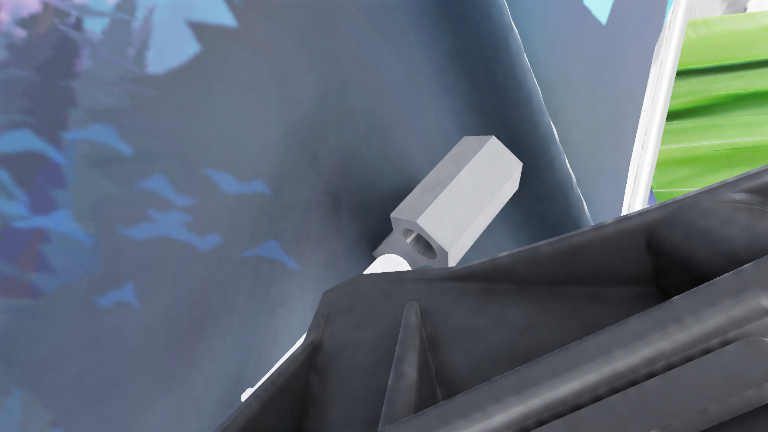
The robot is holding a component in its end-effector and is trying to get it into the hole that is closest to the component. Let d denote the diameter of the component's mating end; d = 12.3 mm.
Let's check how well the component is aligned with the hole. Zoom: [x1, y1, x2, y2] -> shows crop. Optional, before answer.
[350, 210, 450, 310]
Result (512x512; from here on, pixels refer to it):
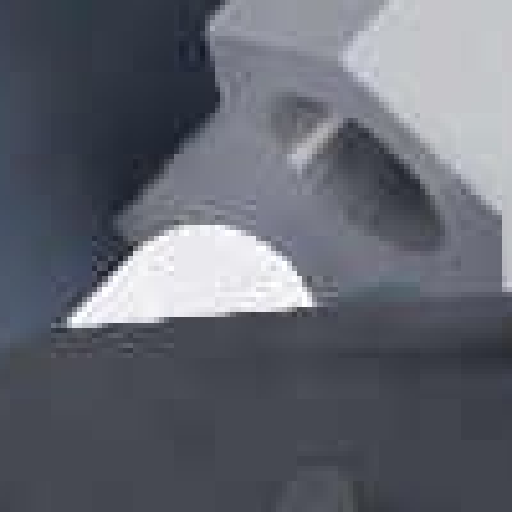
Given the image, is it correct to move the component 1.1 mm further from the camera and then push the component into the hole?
Not yet. Swing the component's back end 15 degrees further from the camera, pivoting on its leading end. Then make that move, and guide it straight in.
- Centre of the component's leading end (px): (267, 273)
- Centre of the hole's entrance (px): (355, 174)
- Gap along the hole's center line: 8.5 mm
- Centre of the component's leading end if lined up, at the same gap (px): (264, 278)
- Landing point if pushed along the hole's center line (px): (358, 169)
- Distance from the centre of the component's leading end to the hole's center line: 1.1 mm
